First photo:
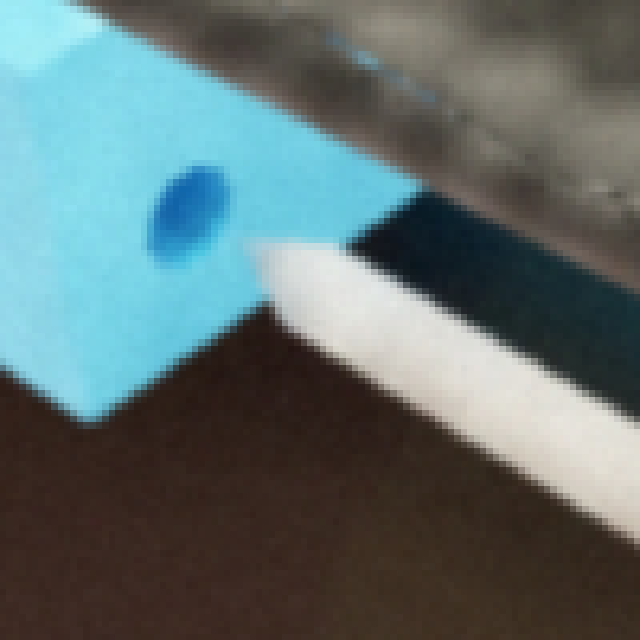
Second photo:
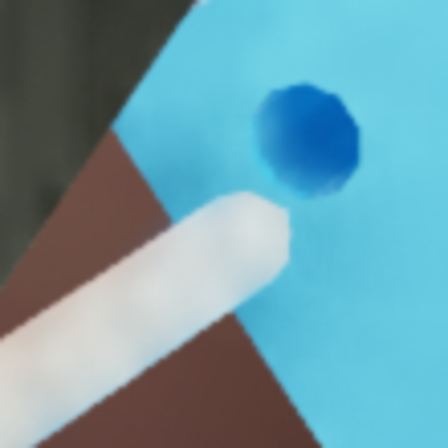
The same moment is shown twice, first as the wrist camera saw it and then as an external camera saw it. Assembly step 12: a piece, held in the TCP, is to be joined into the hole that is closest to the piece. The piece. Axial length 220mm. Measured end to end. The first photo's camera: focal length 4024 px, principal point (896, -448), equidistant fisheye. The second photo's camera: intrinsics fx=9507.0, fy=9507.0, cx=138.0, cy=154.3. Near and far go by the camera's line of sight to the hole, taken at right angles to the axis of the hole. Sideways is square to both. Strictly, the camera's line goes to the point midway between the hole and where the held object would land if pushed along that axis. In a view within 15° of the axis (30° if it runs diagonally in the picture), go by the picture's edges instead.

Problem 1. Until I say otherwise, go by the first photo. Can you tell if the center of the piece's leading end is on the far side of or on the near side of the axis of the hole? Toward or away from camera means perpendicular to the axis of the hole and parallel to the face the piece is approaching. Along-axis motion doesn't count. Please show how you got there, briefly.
The first photo: leading end at (231, 237), hole at (189, 218)
The second photo: leading end at (288, 210), hole at (304, 141)
Let g be the gap along the axis, d the offset away from the first photo's camera, and s the offset downward in the first photo
s ≈ -0.3 mm
In the first photo it looks 2.3 mm out along the axis: 0.78 g + 0.63 d = 2.3
In the second photo it looks 2.2 mm across the axis (down is positive): 0.55 d - 0.83 s = 2.2
Solving: g = 0.1 mm, d = 3.5 mm
=> far side
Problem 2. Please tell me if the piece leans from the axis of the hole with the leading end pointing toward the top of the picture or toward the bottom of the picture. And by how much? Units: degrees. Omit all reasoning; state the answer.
up, 1°
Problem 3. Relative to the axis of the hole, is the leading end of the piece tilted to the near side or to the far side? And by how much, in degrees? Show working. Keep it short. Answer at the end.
If it were straight, the piece would be seen about 52° from end-on
It's seen about 51° from end-on
Its tail end leans 52 - 51 = 1° to the near side, so its leading end points to the far side
=> far side, 1°
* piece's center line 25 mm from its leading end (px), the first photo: (576, 447)
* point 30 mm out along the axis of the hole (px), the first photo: (622, 471)
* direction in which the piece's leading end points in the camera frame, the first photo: [-0.76, -0.30, 0.57]
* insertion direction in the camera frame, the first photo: [-0.77, -0.30, 0.56]
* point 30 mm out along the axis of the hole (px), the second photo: (82, 306)
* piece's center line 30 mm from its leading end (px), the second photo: (59, 364)
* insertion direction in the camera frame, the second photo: [0.35, -0.25, 0.90]
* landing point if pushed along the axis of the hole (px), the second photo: (289, 209)
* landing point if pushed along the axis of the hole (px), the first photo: (229, 235)
